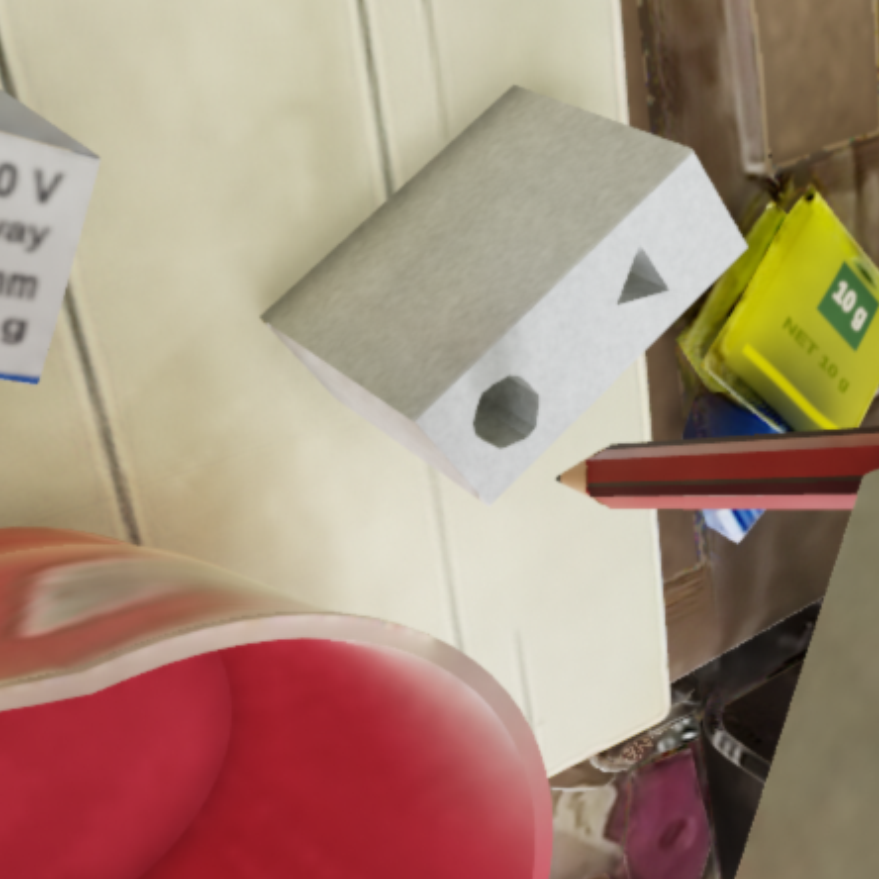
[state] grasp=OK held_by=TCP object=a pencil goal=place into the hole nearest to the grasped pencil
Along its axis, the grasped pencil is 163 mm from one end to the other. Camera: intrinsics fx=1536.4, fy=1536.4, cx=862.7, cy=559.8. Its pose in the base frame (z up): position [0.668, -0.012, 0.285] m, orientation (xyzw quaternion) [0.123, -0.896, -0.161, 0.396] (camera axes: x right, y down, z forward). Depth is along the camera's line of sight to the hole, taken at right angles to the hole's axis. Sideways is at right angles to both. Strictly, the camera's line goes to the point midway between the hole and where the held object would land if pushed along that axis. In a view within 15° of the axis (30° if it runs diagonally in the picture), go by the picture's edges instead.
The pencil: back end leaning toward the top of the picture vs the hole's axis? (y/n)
Yes
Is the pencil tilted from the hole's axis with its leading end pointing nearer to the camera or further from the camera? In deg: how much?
Further, 18°
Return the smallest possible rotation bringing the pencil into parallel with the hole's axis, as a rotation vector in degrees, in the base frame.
[-20, -12, 0]
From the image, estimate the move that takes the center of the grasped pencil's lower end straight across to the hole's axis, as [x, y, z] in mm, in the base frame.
[-1.5, -3.7, 0.0]
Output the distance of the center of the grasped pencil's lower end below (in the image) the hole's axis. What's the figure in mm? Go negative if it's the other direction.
+4.0
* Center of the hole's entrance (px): (507, 412)
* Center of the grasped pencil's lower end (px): (557, 478)
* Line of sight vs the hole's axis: 37°
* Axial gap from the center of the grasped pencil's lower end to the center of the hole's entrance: 17.3 mm
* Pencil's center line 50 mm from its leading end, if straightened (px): (796, 633)
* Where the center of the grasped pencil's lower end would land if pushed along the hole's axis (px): (490, 435)
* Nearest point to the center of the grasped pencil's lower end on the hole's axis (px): (574, 454)
